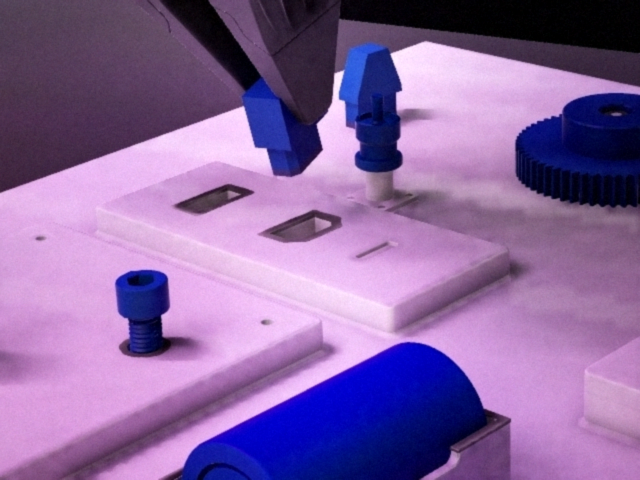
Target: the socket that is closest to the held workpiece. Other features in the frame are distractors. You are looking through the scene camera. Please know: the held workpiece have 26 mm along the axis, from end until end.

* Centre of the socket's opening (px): (304,227)
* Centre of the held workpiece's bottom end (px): (300,160)
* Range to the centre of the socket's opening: 51.9 cm
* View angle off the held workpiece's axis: 61°
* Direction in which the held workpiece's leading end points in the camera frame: [0.21, 0.82, 0.53]
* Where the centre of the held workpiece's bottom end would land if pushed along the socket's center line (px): (303,225)
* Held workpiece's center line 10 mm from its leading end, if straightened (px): (298,126)
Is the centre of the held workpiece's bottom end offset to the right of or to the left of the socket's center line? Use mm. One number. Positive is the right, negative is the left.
-0.4
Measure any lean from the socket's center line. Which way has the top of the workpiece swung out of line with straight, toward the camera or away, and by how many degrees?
Toward the camera, 10°
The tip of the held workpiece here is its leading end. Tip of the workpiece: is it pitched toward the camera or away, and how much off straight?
Away, 10°
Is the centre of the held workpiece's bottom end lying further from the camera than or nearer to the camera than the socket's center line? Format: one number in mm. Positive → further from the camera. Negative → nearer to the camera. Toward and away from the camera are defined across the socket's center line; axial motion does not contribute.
1.8
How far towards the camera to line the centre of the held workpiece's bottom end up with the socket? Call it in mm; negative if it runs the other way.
1.8
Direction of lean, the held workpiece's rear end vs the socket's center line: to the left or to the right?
Left
